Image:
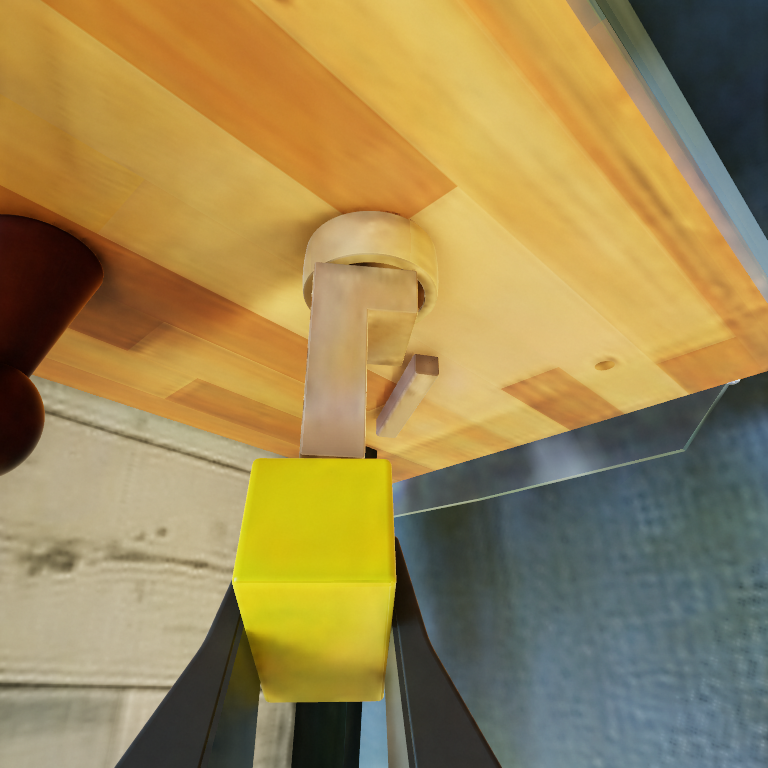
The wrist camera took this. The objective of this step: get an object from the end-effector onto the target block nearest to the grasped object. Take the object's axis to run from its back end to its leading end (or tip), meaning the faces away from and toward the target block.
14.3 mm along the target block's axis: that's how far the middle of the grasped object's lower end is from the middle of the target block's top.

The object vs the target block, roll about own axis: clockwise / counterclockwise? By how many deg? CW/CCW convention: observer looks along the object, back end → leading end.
counterclockwise, 4 degrees
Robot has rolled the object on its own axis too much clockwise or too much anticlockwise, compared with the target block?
anticlockwise
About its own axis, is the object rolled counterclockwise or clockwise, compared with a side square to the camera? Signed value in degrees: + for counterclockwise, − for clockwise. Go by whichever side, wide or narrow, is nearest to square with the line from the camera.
+3
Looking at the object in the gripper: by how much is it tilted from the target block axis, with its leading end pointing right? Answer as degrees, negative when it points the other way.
0
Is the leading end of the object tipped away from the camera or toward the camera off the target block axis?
away
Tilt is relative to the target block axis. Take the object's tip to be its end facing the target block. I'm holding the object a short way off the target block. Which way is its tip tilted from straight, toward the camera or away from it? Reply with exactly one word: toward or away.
away
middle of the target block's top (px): [330, 477]
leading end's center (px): [326, 534]
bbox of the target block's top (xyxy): [299, 455, 366, 496]
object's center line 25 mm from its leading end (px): [320, 637]
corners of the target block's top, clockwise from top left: [299, 455], [366, 458], [356, 496], [300, 494]
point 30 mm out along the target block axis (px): [323, 602]
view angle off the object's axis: 58 degrees
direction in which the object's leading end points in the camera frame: [-0.02, -0.69, 0.72]
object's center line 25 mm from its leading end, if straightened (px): [320, 646]
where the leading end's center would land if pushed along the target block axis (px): [329, 477]
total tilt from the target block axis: 19 degrees
